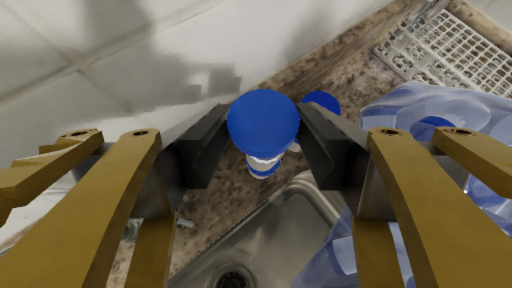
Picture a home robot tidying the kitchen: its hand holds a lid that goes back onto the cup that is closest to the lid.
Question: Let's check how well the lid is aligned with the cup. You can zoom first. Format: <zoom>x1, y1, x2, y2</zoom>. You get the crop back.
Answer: <zoom>170, 60, 330, 220</zoom>
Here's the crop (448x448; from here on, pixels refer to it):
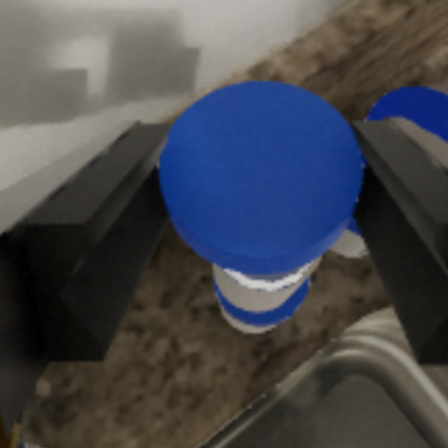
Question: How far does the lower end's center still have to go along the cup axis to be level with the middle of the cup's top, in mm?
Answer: Unclear from this far: probably 62 to 83 mm. A closer look would help.
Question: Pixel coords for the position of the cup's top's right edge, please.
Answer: [318, 247]
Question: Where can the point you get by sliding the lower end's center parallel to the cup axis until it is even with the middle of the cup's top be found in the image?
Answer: [244, 263]
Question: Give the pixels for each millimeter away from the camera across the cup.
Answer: 2.5
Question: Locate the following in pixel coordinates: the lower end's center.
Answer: [259, 184]
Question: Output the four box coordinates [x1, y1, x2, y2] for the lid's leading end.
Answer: [164, 105, 355, 274]
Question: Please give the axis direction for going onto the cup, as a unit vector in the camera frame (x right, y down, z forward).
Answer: [-0.05, 0.31, 0.95]
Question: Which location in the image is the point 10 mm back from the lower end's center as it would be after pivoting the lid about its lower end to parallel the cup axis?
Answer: [263, 165]
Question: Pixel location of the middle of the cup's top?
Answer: [266, 234]
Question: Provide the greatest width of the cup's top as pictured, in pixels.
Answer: 105
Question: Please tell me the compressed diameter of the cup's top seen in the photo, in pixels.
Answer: 98
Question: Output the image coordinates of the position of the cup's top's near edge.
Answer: [254, 285]
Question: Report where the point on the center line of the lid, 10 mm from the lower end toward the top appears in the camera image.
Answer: [260, 162]
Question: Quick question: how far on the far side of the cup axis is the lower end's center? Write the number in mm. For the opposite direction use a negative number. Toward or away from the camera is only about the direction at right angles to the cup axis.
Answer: -13.1
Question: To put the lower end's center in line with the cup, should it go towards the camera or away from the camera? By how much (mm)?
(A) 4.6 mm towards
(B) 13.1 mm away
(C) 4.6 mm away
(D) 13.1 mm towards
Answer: B
